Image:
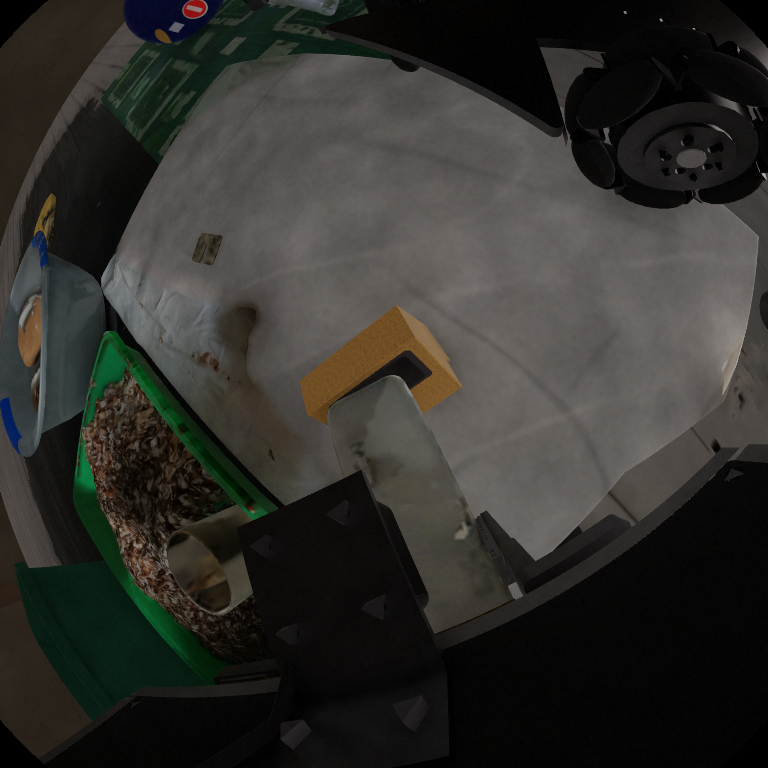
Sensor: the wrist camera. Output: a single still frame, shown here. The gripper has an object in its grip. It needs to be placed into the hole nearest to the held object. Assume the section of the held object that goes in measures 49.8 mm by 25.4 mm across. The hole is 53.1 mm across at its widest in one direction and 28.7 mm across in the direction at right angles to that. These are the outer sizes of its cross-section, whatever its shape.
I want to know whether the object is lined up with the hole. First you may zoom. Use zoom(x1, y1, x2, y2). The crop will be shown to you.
zoom(160, 190, 590, 620)
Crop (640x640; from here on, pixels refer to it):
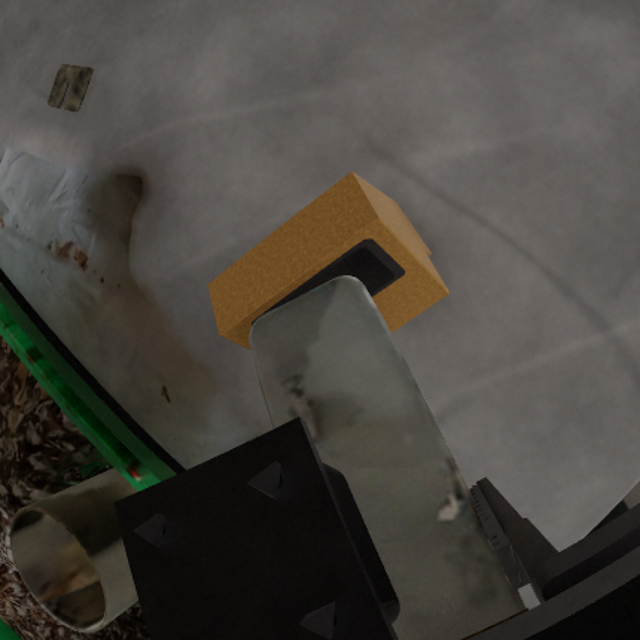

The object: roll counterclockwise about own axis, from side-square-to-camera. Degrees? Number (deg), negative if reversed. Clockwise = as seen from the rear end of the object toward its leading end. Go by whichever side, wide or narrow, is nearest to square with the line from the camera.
+8.9

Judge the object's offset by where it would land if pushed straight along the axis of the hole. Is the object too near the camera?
Yes

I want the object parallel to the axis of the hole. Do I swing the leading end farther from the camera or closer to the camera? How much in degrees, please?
closer, 0.5°

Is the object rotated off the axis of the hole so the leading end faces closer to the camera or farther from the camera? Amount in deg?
farther, 0.5°

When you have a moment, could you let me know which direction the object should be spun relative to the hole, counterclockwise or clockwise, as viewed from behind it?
Counterclockwise

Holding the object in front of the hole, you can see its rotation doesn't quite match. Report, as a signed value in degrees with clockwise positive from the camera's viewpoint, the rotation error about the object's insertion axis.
+14.5 degrees

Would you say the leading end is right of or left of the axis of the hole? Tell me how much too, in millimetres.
left, 9.3 mm

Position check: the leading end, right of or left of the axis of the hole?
left

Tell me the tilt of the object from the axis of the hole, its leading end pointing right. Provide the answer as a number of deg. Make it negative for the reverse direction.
-1.0

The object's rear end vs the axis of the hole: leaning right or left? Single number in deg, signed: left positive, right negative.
-1.0
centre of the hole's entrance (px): (328, 298)
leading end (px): (308, 311)
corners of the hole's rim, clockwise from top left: (258, 321), (362, 244), (396, 276), (299, 343)
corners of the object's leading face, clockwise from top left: (251, 318), (343, 270), (362, 304), (278, 347)
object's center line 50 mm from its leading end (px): (351, 416)
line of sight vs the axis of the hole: 53.1°
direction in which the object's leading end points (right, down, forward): [-0.33, -0.72, 0.62]
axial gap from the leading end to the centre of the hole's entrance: 3.8 mm
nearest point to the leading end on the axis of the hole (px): (331, 305)
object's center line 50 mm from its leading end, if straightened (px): (349, 418)
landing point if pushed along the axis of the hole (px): (306, 303)
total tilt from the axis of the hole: 1.1°
